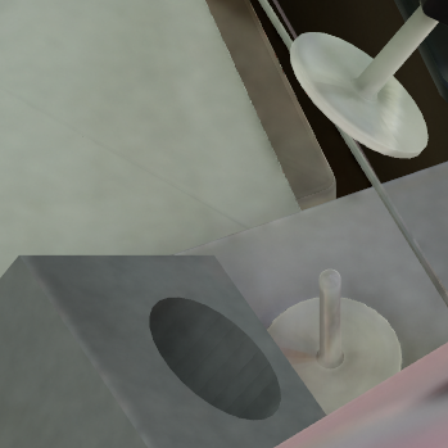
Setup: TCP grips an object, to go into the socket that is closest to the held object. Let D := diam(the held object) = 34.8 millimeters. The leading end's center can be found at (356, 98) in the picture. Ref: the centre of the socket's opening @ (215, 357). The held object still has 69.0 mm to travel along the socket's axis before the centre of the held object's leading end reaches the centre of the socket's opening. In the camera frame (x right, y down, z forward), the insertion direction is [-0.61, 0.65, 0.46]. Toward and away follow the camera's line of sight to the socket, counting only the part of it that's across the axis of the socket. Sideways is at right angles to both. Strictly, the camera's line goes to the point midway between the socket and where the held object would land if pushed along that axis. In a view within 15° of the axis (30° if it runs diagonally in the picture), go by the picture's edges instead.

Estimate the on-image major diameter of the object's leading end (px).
169
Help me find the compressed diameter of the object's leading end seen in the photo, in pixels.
67
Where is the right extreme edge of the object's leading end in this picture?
(419, 154)
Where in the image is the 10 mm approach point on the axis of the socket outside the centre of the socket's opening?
(242, 328)
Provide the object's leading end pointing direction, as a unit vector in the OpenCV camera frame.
[-0.60, 0.65, 0.46]
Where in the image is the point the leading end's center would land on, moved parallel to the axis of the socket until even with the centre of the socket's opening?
(164, 317)
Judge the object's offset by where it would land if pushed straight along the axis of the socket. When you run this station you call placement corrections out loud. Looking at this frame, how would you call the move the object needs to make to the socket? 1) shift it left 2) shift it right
2
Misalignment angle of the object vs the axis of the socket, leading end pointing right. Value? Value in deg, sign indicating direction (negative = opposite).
0
